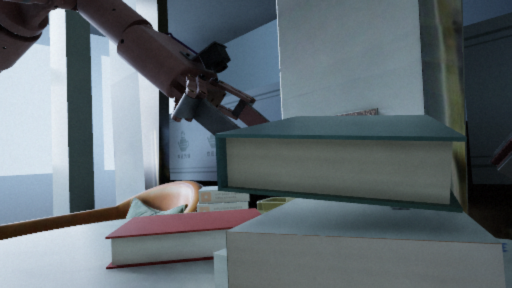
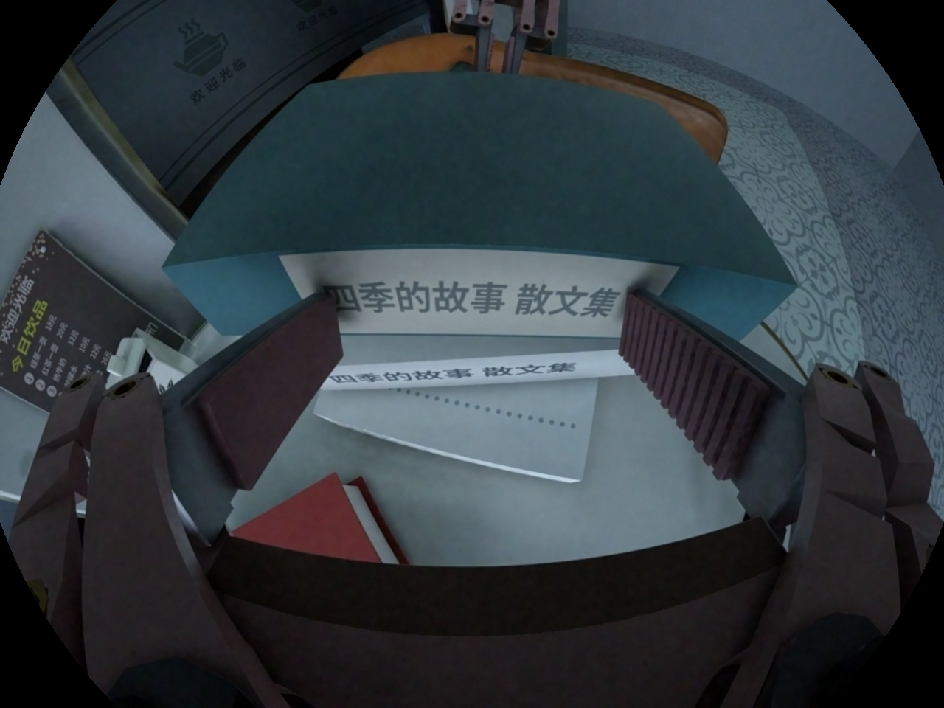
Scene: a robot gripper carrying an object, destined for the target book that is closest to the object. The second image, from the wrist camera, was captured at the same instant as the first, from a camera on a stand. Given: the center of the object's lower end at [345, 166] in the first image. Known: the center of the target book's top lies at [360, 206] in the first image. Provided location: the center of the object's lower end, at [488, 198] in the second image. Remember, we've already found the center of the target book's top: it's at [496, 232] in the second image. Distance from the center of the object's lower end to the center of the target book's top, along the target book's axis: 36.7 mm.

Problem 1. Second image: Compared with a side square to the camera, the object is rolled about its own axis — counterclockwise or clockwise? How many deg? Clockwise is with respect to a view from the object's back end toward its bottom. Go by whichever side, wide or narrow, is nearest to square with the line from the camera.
counterclockwise, 6 degrees
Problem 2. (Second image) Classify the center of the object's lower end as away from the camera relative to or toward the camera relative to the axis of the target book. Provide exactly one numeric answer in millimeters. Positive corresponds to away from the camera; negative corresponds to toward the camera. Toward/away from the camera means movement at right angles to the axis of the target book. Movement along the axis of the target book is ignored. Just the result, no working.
-11.6
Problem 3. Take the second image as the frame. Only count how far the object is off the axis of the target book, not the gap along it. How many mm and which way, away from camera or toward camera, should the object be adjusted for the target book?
11.6 mm away from the camera.
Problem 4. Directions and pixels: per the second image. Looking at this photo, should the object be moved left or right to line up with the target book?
It should be moved right.
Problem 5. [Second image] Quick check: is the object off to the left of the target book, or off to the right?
It's off to the left.
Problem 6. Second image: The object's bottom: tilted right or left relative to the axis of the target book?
left
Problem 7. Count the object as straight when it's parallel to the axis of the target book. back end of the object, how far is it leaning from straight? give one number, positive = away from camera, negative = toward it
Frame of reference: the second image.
+5°
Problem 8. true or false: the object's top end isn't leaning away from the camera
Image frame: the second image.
false
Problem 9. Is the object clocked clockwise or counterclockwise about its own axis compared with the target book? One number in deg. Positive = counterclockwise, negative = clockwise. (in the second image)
0
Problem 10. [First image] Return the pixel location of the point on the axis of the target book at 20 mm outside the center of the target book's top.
[359, 184]
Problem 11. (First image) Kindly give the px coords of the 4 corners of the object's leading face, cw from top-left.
[217, 190], [297, 147], [425, 151], [462, 212]
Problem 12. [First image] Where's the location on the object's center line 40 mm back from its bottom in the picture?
[345, 124]
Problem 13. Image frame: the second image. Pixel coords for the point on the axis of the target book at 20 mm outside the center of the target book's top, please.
[493, 207]
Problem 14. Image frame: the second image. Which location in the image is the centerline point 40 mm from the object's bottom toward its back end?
[496, 123]
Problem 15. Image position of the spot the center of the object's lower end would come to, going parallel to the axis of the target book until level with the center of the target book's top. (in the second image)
[494, 247]
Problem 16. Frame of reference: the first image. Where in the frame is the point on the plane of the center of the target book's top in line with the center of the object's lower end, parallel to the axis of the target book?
[347, 205]
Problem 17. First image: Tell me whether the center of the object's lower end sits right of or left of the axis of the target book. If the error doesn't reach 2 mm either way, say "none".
left
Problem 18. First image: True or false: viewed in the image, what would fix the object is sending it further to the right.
True
